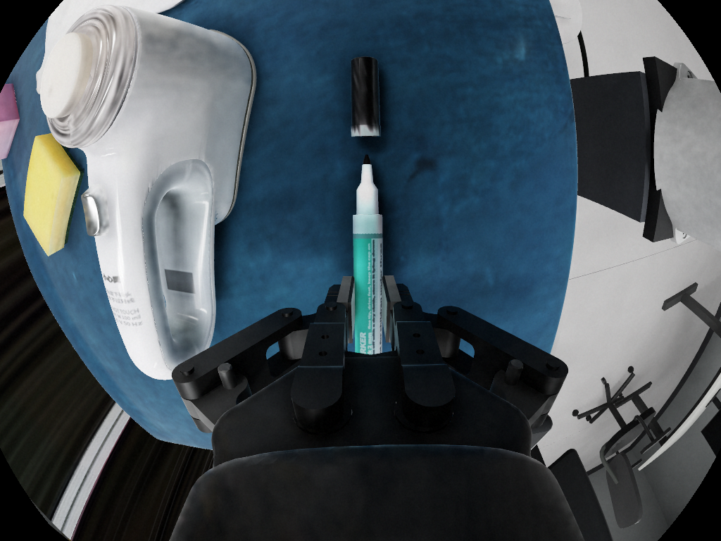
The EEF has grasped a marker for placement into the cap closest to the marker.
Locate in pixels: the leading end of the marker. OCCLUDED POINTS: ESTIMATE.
[366, 154]
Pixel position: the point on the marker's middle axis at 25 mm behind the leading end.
[367, 198]
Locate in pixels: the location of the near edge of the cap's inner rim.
[365, 136]
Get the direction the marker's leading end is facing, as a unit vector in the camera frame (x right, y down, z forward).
[-0.01, -0.99, -0.15]
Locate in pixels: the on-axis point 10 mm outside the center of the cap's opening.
[366, 154]
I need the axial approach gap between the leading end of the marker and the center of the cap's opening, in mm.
10.5 mm
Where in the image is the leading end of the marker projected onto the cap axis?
[366, 155]
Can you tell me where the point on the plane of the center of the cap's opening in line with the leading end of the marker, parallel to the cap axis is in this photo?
[366, 136]
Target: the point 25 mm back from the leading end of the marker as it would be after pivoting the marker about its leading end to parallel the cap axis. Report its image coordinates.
[367, 198]
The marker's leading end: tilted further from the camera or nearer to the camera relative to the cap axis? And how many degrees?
further, 18°
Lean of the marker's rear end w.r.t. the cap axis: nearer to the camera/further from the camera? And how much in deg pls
nearer, 18°
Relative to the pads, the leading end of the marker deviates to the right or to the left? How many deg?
0°
